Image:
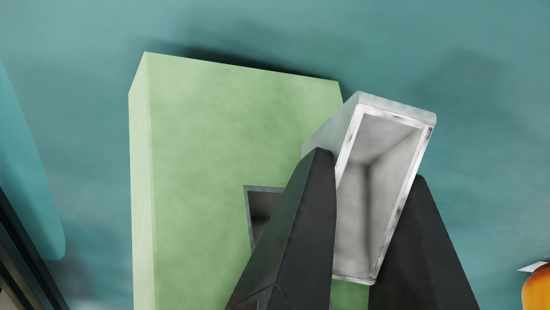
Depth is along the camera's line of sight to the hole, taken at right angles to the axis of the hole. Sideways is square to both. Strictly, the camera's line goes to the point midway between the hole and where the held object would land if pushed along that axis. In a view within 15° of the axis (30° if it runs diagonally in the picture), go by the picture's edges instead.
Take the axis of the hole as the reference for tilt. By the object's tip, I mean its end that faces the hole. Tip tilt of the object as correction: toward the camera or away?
As correction, the tip should be tilted 5° toward the camera.
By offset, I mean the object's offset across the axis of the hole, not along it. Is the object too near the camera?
Yes
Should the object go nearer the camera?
No
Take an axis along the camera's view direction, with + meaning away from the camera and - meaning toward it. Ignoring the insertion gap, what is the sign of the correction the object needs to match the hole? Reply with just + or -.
+
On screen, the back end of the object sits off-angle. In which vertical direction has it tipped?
Down
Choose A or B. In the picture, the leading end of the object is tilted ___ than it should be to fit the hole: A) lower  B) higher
B
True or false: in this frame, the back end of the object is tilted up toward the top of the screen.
False
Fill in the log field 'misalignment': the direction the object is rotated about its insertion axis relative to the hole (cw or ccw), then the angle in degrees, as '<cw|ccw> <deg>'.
cw 10
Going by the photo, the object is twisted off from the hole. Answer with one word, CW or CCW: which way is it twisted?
CW
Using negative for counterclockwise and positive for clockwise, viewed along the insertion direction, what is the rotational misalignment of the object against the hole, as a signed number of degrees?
+10°
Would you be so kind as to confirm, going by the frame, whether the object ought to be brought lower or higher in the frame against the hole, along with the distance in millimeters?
Higher, 1.6 mm
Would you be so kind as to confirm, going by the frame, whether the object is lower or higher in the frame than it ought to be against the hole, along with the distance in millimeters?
Lower, 1.6 mm
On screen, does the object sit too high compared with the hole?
No
